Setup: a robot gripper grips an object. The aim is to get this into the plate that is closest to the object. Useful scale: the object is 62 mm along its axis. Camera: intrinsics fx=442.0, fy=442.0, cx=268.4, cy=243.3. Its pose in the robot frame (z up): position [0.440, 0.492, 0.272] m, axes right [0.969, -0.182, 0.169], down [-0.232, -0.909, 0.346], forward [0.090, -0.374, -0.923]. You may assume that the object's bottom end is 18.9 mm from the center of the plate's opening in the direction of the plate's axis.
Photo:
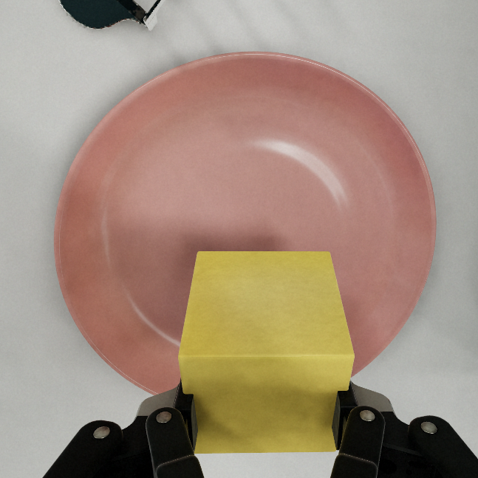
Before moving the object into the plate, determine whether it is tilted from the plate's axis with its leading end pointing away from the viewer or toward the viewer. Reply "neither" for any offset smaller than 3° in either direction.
Toward
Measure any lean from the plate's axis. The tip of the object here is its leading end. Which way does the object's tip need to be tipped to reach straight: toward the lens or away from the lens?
Away from the lens, by 11°.
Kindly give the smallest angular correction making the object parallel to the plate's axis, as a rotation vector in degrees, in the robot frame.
[-12, 11, 0]
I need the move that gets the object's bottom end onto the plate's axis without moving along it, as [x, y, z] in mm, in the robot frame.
[3.2, 13.1, 0.0]
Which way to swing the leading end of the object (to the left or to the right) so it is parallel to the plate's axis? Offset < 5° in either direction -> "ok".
Left
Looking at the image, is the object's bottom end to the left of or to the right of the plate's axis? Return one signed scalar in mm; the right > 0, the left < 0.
-4.8
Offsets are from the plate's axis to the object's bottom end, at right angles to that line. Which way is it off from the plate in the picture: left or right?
Left
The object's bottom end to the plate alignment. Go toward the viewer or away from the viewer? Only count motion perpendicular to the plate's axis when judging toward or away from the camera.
Toward
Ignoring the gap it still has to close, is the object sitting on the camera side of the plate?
No
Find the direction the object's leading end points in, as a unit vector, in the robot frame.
[0.18, 0.21, -0.96]
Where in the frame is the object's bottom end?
[263, 299]
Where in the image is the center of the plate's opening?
[258, 259]
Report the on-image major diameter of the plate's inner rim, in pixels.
375 px
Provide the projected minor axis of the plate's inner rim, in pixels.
345 px
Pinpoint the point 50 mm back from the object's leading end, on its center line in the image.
[265, 384]
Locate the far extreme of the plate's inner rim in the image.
[308, 396]
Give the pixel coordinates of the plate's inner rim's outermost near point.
[190, 68]
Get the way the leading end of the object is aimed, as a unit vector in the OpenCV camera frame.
[-0.03, -0.57, 0.82]
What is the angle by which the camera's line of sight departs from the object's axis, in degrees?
42°
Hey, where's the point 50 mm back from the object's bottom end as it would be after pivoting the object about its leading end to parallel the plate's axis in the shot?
[283, 359]
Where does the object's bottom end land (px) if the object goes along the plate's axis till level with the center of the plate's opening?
[257, 282]
